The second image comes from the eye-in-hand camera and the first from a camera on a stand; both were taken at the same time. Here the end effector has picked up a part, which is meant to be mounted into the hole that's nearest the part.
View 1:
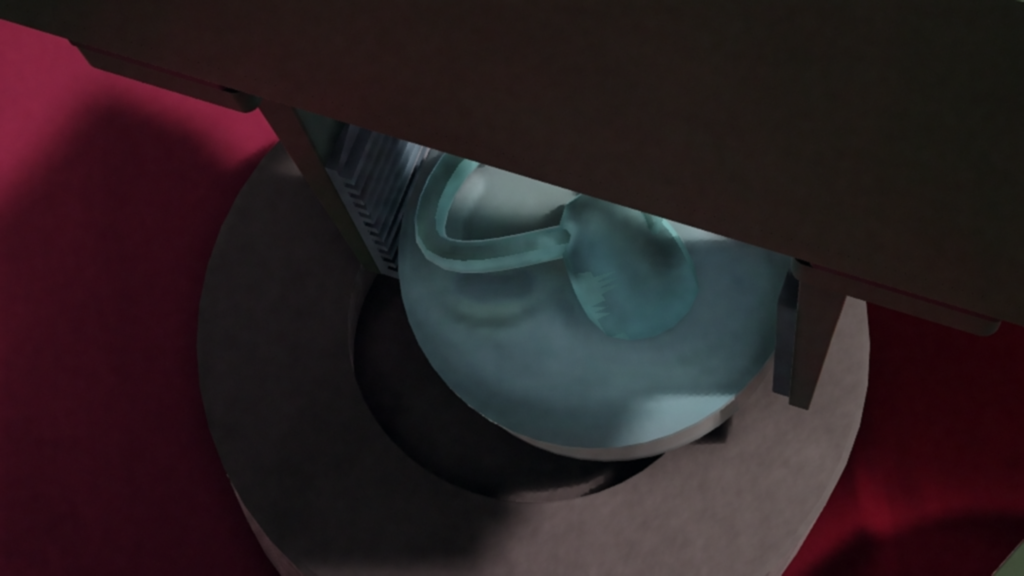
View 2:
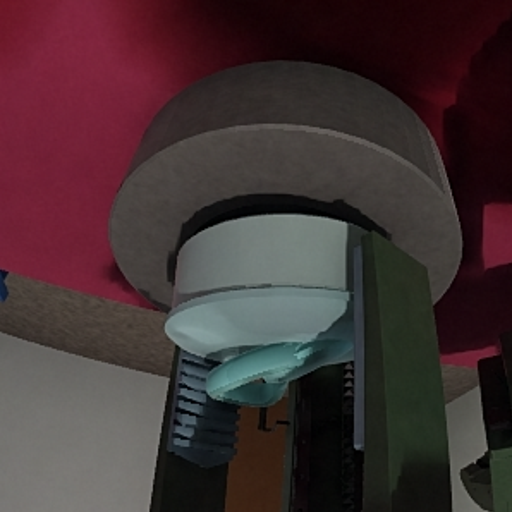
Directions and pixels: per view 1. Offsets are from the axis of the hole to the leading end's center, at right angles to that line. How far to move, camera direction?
6 mm toward the camera.
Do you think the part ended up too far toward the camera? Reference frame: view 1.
No
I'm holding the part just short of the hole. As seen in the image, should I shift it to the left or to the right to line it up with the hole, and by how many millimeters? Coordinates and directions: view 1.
To the left, 13 mm
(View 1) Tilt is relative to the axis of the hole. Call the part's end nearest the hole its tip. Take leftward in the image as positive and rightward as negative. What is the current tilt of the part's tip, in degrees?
-8°
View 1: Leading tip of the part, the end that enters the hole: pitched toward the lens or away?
Away
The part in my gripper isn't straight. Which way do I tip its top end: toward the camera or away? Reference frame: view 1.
Away from the camera.
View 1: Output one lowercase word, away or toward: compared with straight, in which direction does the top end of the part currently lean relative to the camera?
toward
